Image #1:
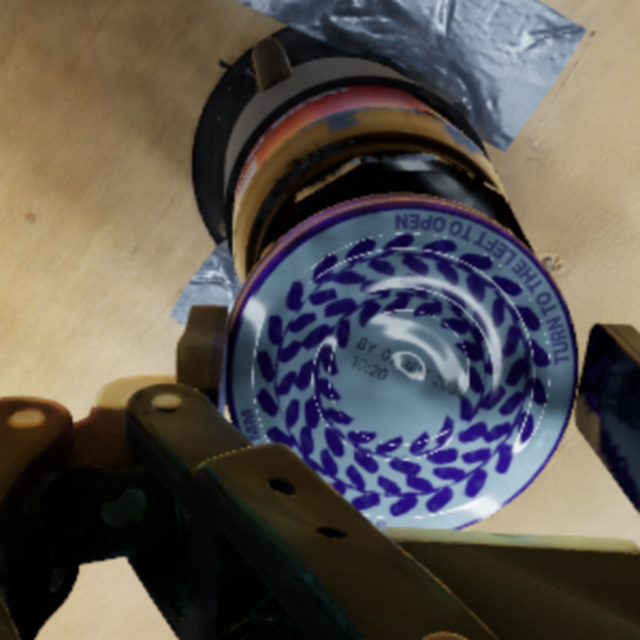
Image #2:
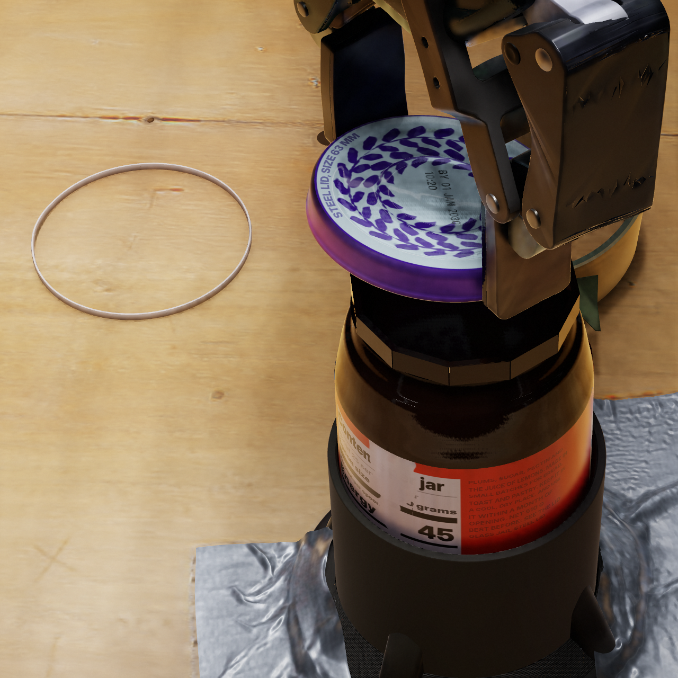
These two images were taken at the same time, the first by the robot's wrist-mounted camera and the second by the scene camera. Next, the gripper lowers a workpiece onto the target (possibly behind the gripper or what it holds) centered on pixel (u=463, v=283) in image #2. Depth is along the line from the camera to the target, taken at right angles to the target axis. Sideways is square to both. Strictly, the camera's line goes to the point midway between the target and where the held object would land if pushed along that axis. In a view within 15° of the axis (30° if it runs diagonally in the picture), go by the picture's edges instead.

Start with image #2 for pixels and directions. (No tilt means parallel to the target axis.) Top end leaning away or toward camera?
away
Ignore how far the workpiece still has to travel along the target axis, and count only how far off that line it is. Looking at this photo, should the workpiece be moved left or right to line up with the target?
It should be moved right.
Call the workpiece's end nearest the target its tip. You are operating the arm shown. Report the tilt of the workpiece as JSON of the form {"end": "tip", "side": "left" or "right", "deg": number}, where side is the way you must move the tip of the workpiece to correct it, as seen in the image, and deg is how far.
{"end": "tip", "side": "right", "deg": 8}
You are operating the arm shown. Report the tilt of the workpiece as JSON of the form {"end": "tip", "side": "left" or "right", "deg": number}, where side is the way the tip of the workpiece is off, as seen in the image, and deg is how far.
{"end": "tip", "side": "left", "deg": 8}
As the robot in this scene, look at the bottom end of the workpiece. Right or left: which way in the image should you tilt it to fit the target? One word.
right
